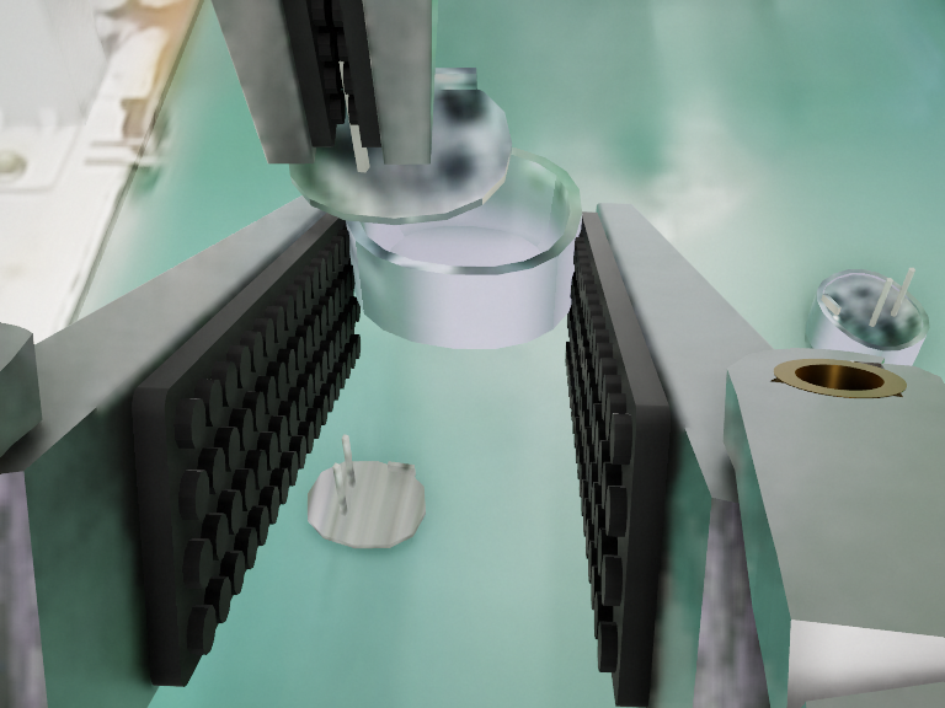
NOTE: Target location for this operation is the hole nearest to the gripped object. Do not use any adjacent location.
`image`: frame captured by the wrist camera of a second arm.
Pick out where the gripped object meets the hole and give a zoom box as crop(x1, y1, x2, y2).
crop(160, 0, 700, 540)
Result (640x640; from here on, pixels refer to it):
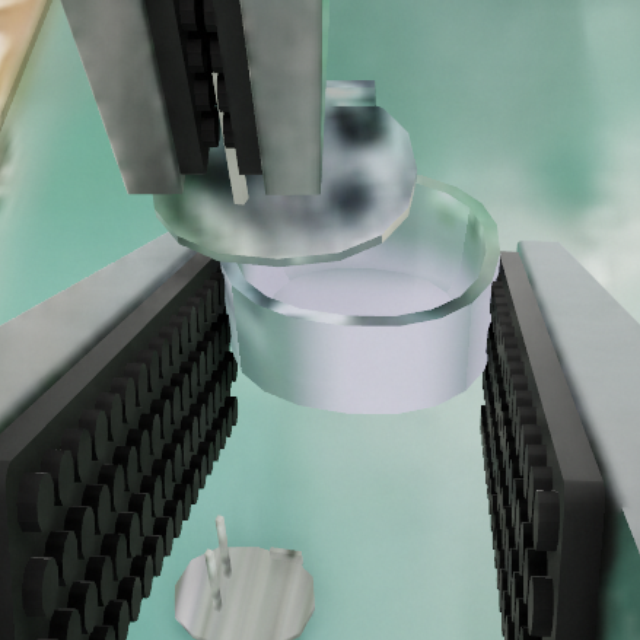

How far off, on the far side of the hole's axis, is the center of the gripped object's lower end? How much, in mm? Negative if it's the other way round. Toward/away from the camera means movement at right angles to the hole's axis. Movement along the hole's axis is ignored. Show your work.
Bottom at (284, 178), hole at (359, 244)
Gap along the axis ≈ 9.1 mm
Pushed straight in, it lands at (289, 254)
Its miss has a component of 7.3 px toward the camera
Scale that way ≈ 6.92 px/mm
Offset = 7.3 / 6.92 = 1.1 mm
So: -1.1

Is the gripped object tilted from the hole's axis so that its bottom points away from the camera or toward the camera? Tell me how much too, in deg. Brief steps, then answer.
If it were straight, the gripped object would be seen about 52° from end-on
It's seen about 41° from end-on
Its tail end leans 52 - 41 = 11° toward the camera, so its bottom points away from the camera
So: away, 11°

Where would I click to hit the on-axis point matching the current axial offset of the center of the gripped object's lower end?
(358, 168)
